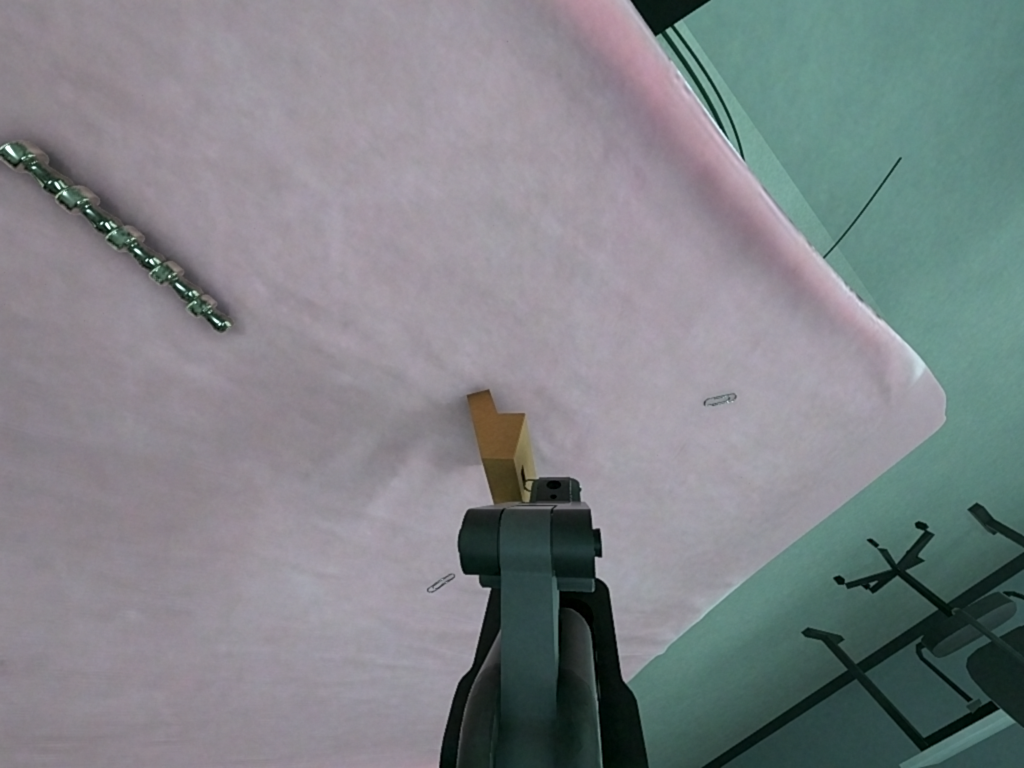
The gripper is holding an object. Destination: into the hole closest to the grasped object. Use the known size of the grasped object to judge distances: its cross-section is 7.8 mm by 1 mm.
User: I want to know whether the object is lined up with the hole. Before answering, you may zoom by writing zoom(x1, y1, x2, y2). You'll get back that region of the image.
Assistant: zoom(470, 430, 570, 530)
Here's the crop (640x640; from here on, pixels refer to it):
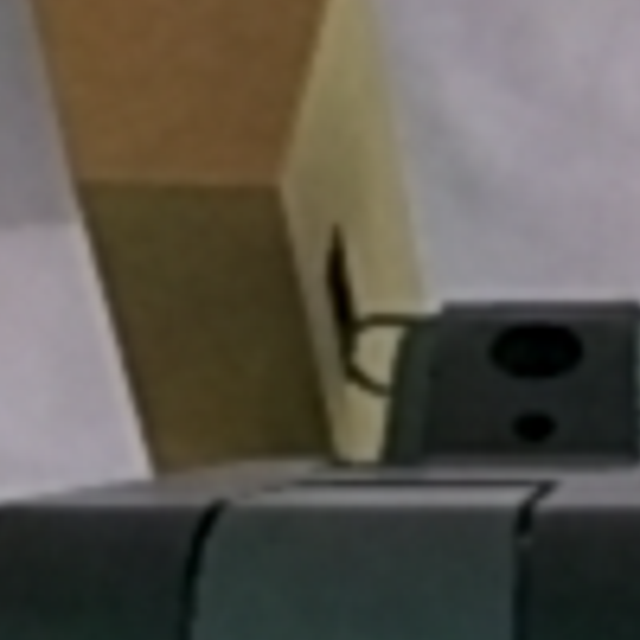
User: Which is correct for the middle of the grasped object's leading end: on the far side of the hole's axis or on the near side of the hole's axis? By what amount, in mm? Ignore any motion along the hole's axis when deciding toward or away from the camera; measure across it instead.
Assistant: Unclear from this view: probably between 10 mm to the near side and 1 mm to the far side. I'd look again from closer, or from another side.
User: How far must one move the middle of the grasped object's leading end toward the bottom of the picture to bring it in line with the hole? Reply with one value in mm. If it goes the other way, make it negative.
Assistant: -4
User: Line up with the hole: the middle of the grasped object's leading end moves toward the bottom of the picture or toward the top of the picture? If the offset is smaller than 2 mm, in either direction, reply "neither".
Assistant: Up
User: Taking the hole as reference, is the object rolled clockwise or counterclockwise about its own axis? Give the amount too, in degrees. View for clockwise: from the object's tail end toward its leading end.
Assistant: Can't tell exactly from this view: somewhere between 34° clockwise and 5° clockwise. A closer look or another angle would help.
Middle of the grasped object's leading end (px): (339, 354)
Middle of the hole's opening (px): (342, 303)
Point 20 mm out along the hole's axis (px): (593, 311)
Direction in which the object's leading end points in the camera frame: [-0.97, 0.03, 0.25]
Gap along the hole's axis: 1 mm
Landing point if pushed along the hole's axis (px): (325, 353)
